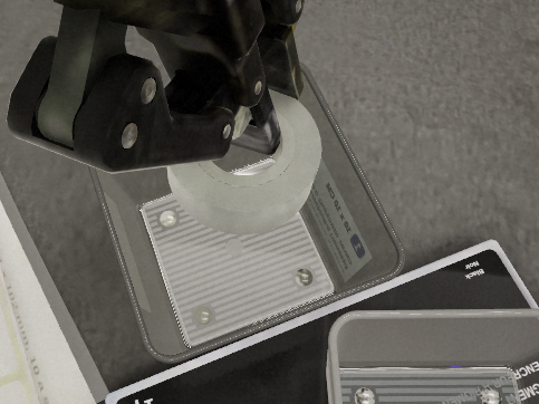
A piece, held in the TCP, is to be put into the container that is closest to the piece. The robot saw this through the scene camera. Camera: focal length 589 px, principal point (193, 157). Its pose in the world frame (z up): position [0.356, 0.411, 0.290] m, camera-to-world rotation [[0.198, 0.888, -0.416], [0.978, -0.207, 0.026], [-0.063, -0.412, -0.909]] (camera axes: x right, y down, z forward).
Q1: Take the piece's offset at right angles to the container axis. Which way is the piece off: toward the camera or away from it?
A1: Away from the camera, 6.9 mm.
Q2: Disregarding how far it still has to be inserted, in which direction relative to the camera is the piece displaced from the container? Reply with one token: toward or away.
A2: away
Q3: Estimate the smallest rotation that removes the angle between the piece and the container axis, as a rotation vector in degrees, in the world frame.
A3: [4, 6, 0]
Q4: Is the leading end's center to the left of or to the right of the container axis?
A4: right
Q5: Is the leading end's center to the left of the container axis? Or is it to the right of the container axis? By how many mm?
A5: 1.9 mm right
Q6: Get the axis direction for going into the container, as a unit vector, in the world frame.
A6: [0.00, 0.00, -1.00]
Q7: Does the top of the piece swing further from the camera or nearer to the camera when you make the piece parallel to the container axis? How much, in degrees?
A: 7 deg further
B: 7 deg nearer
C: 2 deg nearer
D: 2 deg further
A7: B
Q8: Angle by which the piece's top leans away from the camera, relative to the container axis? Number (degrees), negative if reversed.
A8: +7
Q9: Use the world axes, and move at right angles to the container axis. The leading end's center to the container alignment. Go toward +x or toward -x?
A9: +x
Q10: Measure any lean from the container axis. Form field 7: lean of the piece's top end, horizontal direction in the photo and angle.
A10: Right, 3°
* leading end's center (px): (239, 168)
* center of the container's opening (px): (234, 194)
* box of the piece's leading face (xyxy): [167, 109, 312, 235]
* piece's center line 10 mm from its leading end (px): (241, 154)
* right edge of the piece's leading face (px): (312, 171)
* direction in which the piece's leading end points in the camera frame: [0.01, 0.52, 0.86]
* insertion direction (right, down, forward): [0.06, 0.41, 0.91]
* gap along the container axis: 9.3 mm
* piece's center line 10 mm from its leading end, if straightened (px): (240, 157)
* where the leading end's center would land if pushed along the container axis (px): (239, 177)
